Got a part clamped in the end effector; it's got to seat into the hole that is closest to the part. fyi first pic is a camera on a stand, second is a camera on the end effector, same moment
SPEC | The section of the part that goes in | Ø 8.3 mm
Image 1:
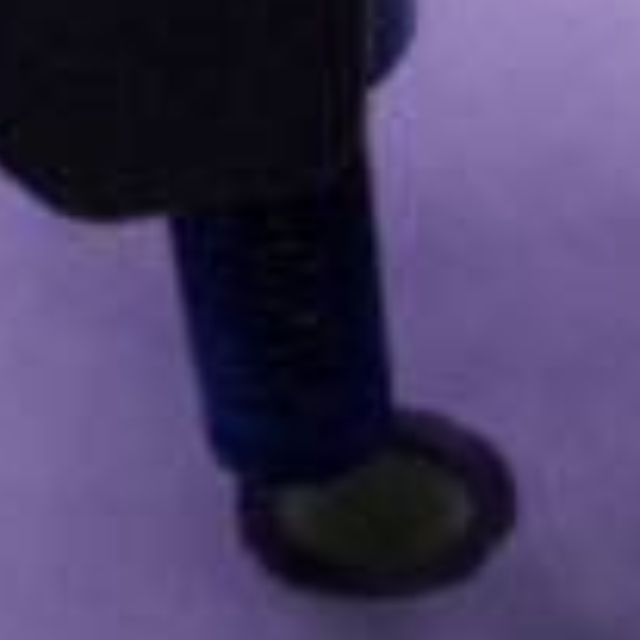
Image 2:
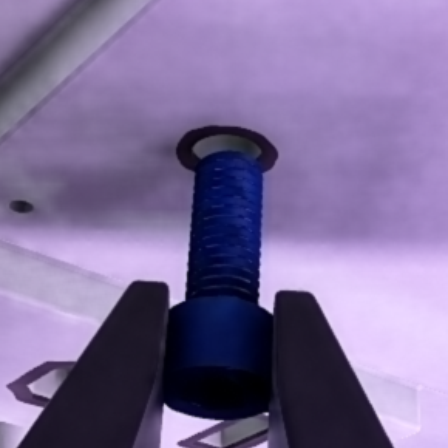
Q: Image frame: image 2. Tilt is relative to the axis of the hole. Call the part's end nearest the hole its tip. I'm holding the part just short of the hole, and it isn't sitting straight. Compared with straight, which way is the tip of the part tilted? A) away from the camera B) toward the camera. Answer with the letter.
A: A

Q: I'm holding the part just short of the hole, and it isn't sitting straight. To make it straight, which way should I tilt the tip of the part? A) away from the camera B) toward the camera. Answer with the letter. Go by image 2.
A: B

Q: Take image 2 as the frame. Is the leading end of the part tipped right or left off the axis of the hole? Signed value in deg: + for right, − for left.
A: 1

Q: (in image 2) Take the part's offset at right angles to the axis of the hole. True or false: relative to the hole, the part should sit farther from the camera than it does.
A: True

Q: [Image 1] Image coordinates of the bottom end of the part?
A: [301, 425]

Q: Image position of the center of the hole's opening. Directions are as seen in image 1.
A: [375, 498]

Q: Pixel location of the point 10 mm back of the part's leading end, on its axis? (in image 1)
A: [275, 244]

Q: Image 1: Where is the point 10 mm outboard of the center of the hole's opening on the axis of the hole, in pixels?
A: [372, 326]

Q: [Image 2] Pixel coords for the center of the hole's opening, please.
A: [226, 154]

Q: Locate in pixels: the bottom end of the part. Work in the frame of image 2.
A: [229, 170]

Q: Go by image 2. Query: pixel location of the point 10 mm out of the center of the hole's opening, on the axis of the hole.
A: [223, 225]

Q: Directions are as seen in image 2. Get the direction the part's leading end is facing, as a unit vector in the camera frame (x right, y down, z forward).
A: [0.06, -0.71, 0.70]

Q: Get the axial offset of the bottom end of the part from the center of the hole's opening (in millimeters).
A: 4.3

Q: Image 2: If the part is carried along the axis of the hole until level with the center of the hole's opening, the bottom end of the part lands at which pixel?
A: [230, 140]

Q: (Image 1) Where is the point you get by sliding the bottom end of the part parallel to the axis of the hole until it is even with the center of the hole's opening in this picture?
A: [304, 497]
